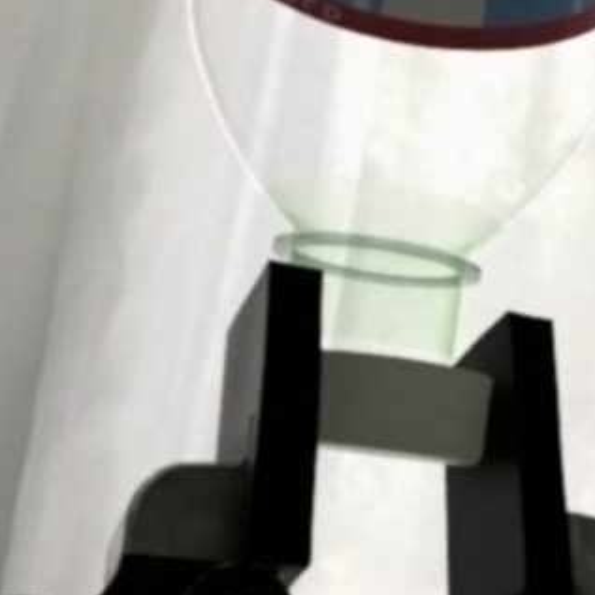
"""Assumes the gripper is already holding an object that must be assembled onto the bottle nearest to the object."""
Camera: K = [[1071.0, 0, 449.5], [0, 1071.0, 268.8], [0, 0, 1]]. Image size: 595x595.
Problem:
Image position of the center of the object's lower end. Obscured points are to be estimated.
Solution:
(388, 367)

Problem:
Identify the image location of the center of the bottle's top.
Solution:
(376, 268)

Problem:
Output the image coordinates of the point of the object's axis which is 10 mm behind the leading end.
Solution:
(378, 443)

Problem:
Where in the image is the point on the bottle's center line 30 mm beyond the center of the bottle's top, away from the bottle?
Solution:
(341, 495)

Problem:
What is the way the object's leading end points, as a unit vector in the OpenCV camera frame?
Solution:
[0.12, -0.97, 0.21]

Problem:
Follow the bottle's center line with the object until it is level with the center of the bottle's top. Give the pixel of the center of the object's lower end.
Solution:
(403, 273)

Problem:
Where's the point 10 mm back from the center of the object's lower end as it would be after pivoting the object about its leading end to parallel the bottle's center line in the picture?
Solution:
(377, 443)

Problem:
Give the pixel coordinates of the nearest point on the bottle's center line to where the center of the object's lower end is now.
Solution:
(361, 363)

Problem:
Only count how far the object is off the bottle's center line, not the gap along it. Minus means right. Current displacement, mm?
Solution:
-3.6 mm

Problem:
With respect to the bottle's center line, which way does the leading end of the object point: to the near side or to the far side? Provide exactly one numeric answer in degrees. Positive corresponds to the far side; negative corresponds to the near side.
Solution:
1

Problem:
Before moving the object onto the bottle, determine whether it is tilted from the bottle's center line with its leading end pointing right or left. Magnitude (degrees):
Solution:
left, 1°
